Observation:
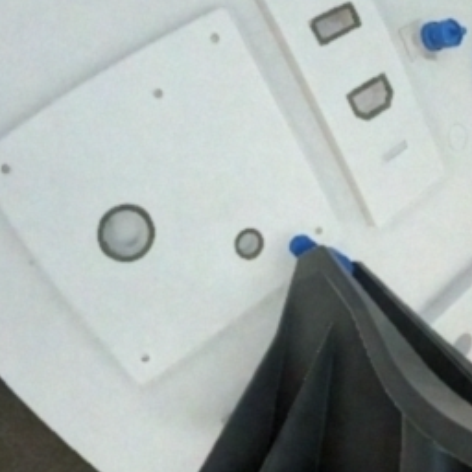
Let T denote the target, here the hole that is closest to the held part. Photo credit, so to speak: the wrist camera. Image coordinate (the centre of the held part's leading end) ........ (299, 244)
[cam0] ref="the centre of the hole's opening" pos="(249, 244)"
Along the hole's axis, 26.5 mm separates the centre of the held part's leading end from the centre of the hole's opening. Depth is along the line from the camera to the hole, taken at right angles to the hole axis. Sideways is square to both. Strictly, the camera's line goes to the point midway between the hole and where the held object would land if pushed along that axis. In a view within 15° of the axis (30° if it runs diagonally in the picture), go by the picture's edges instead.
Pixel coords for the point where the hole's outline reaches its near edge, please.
(240, 239)

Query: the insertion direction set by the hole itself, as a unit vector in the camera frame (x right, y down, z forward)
[-0.46, -0.18, 0.87]

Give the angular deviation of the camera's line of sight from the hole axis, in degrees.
24

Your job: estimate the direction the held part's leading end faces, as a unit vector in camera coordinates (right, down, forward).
[-0.40, -0.28, 0.88]

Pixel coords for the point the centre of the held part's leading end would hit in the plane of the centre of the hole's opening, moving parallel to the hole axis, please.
(270, 230)

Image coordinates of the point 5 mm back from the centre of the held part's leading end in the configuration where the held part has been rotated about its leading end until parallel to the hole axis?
(306, 248)

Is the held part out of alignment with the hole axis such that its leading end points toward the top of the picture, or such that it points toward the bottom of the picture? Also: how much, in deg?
Unclear from this view: somewhere between 23 deg up and 7 deg down. A closer look or another angle would help.

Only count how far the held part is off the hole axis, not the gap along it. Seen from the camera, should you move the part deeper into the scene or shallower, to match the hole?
Shallower

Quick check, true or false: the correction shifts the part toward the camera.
True

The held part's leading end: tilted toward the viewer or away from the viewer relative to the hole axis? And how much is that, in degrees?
Unclear from this view: probably between 25 deg toward and 8 deg away. A closer look or another angle would help.

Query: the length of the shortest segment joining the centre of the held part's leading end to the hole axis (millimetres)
10.6
